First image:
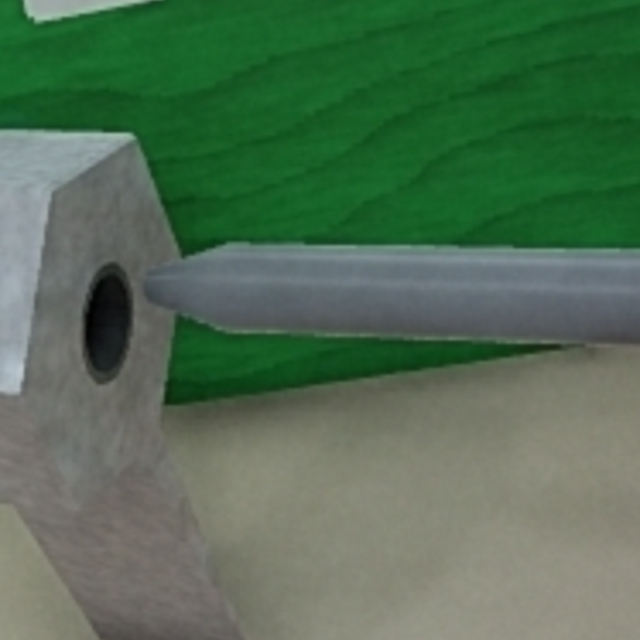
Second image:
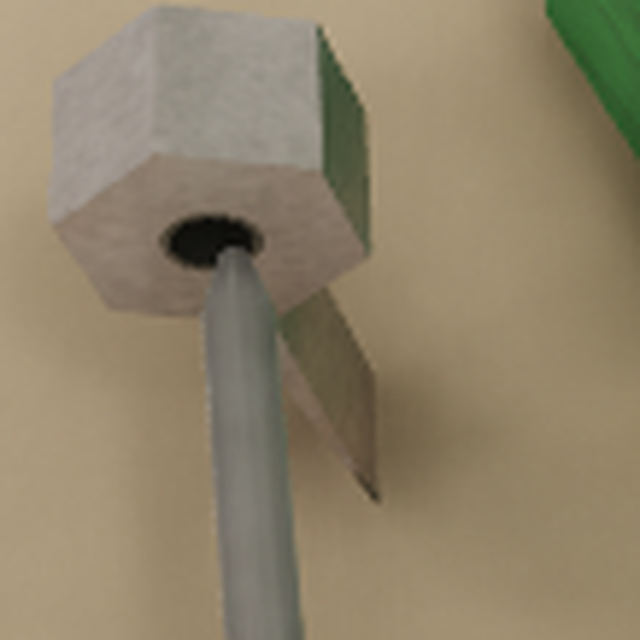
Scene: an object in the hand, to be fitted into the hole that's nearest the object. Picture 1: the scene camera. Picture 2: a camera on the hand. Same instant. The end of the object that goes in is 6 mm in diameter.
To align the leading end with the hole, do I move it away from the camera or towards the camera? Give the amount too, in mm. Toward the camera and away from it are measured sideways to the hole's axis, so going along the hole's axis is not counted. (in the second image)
2 mm away
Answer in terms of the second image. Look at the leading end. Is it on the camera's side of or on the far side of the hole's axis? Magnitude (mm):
2 mm to the camera's side
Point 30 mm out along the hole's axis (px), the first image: [537, 356]
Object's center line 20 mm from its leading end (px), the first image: [433, 293]
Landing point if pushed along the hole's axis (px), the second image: [232, 226]
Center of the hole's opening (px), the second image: [212, 242]
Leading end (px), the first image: [146, 285]
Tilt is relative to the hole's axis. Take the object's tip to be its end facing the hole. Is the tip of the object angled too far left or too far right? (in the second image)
Too far left
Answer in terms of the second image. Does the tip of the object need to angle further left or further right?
Further right
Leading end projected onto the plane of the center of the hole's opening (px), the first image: [112, 283]
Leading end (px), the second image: [233, 252]
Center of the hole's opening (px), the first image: [107, 323]
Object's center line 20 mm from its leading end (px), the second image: [250, 463]
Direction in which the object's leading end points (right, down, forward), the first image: [-0.87, -0.10, 0.47]
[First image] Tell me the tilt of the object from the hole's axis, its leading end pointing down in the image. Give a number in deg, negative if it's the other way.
2
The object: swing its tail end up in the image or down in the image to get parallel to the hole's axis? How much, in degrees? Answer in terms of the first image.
2 degrees down
